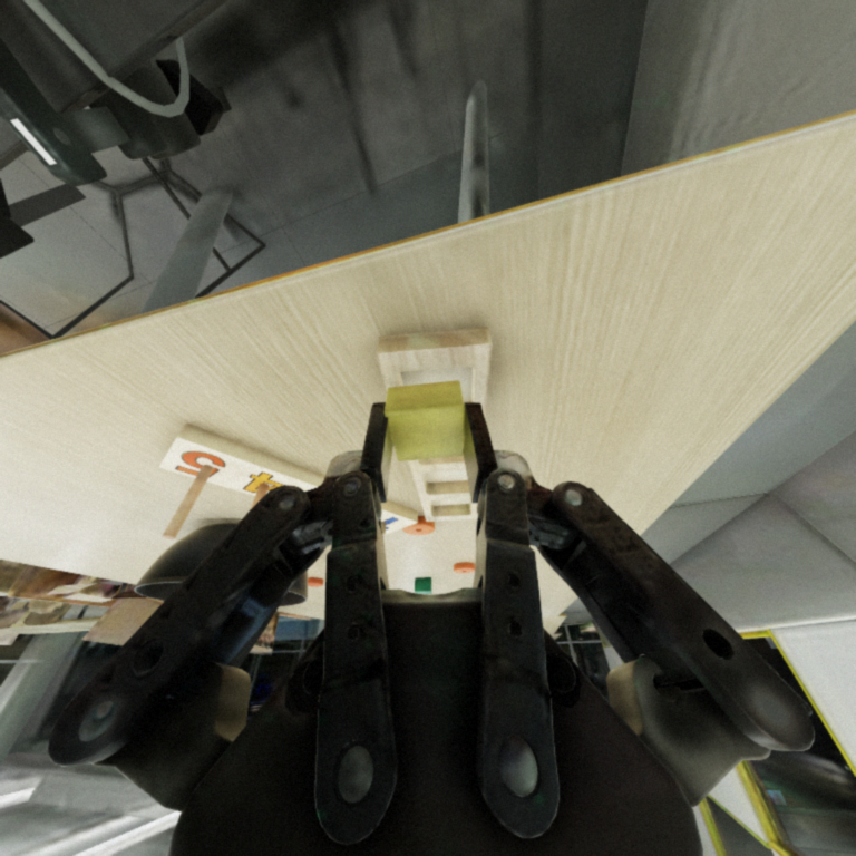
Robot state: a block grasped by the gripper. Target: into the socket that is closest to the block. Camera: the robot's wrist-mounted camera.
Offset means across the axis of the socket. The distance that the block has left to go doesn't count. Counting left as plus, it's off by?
6 mm
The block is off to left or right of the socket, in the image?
Left
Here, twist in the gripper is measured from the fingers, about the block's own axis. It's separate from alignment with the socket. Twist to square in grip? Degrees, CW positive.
+7°
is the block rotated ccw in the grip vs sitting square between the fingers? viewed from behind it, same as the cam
yes
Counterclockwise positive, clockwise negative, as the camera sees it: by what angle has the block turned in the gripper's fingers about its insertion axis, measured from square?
7°
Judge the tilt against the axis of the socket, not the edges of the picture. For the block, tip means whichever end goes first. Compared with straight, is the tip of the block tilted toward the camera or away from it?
The tip is tilted 7° away from the camera.
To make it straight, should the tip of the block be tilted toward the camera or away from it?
The tip should be tilted 7° toward the camera.
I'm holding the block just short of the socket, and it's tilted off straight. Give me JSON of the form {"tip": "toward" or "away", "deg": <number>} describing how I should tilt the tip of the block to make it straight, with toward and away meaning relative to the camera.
{"tip": "toward", "deg": 7}
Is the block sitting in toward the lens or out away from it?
in
